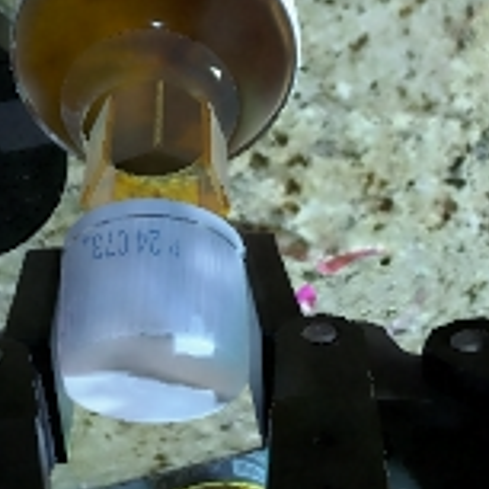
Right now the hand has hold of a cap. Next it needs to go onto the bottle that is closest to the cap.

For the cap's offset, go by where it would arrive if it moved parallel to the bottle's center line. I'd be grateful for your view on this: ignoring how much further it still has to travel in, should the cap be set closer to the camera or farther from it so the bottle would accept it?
closer

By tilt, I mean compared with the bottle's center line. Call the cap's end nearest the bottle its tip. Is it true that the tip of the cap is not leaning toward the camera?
No

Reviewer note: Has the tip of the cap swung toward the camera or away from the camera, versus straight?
The tip has swung 15° toward the camera.
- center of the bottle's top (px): (155, 206)
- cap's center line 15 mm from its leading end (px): (151, 331)
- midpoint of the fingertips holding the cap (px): (153, 289)
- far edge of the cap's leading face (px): (151, 303)
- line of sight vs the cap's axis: 55°
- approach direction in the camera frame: [-0.01, -0.51, 0.86]
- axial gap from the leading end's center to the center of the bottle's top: 7 mm
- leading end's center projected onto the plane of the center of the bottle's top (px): (154, 228)
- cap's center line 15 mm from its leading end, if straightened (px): (150, 315)
